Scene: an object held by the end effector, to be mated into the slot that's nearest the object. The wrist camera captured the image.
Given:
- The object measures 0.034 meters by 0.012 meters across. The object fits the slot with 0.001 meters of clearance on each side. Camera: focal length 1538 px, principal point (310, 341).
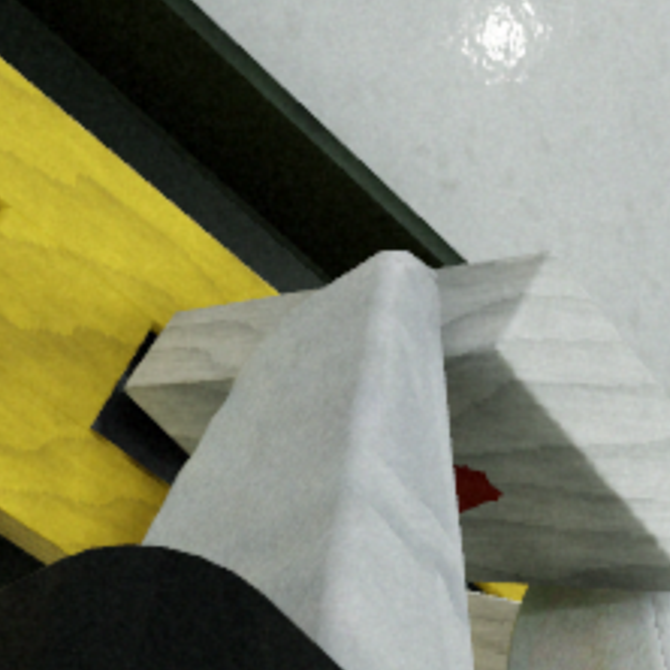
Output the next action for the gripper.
Swing the object's rear end 5.7° toward the bottom of the picture and 4.1° toward the viewer, pivoting on its leading end. Roll it 6.8° anticlockwise, as seen from its rear end. Shift the object 1.9 mm toward the bottom of the picture and 2.3 mm away from the viewer. Then guide it straight in.

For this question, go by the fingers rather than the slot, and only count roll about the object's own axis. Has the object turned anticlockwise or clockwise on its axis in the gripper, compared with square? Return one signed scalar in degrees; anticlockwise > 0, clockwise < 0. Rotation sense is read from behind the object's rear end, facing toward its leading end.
-0.3

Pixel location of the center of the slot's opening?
(234, 460)

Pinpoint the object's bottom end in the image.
(244, 445)

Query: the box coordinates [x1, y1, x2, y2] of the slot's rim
[89, 323, 363, 588]

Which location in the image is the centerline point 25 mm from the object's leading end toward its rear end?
(391, 438)

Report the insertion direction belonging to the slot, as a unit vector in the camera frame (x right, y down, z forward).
[-0.57, -0.01, 0.82]

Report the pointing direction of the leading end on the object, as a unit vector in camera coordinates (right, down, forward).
[-0.64, 0.08, 0.77]

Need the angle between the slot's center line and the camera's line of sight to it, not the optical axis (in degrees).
32.2

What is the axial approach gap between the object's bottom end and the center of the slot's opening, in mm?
5.4

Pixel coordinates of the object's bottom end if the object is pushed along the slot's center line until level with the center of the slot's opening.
(219, 442)
